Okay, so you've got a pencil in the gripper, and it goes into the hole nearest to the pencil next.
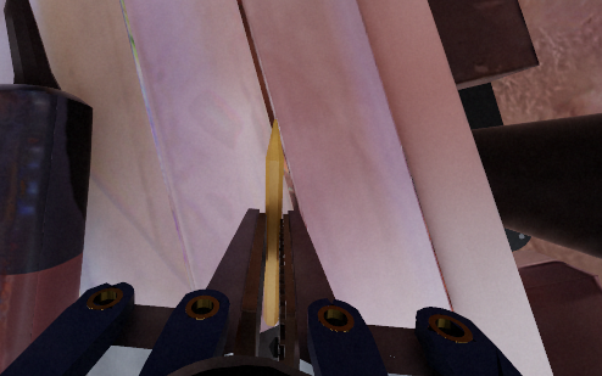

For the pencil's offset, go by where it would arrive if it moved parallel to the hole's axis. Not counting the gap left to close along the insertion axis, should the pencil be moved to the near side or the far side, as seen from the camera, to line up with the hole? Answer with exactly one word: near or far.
near
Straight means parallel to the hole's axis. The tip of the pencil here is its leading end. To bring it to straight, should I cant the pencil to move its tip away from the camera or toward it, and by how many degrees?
Tip away from the camera, 4°
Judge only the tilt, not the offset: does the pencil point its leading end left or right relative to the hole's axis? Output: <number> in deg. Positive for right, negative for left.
0
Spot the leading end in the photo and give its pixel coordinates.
(271, 319)
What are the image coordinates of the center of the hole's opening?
(280, 347)
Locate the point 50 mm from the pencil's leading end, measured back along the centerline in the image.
(273, 221)
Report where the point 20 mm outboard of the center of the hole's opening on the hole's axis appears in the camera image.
(281, 316)
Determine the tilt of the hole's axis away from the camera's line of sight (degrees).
31°
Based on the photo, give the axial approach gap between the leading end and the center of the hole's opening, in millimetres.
11.4 mm
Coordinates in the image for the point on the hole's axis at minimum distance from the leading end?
(280, 330)
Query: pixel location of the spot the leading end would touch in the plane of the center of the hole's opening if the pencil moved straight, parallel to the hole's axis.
(270, 337)
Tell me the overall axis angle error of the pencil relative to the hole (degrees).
4°
